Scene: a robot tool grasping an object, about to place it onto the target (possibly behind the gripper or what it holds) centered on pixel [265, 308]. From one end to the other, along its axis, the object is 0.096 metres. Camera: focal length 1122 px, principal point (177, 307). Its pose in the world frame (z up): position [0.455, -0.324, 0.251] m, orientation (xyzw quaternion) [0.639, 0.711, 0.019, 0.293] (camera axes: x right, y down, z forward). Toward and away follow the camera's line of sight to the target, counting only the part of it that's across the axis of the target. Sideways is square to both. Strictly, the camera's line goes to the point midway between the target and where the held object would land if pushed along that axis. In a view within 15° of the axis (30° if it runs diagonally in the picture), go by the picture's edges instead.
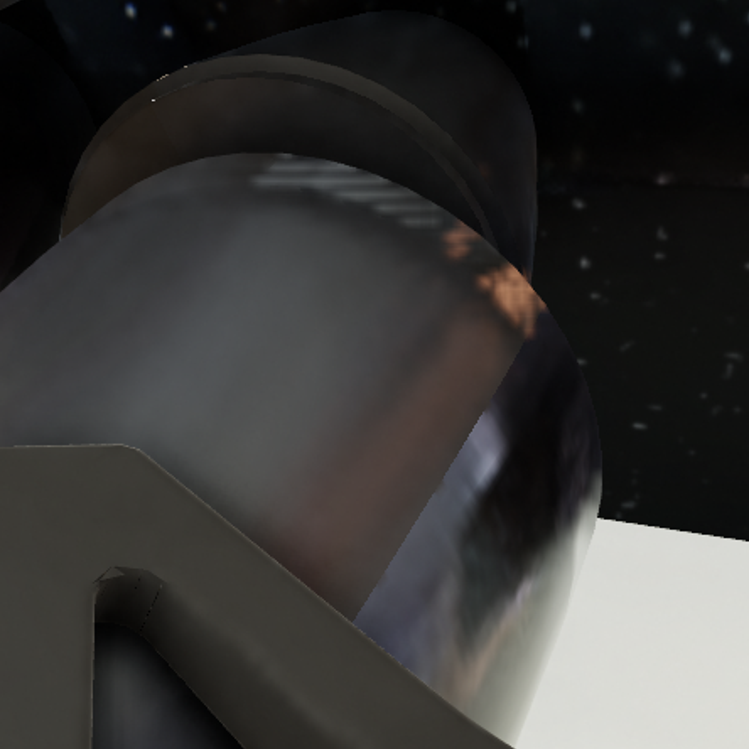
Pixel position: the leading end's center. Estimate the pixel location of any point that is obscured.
(288, 438)

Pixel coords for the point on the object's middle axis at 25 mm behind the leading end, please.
(219, 535)

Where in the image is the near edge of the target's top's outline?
(392, 120)

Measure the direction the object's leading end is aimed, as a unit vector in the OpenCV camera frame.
[0.43, -0.39, 0.82]

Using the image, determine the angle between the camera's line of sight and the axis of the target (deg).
31.2

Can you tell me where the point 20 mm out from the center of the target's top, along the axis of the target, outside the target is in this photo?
(221, 362)

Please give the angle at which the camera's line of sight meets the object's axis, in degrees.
36.7

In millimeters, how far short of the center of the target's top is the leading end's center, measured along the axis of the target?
25.9 mm

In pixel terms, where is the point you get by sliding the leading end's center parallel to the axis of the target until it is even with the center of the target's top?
(337, 359)

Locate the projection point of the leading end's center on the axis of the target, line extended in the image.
(206, 380)

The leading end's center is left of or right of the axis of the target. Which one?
Right

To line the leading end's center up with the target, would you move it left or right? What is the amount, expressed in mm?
14.5 mm left

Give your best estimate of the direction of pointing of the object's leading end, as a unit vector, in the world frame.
[0.00, 0.04, -1.00]

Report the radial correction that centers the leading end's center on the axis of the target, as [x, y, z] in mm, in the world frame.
[-6.7, -12.8, 0.0]

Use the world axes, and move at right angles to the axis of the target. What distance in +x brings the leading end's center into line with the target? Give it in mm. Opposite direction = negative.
-6.7

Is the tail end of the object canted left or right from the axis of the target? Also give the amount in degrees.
1.9° left
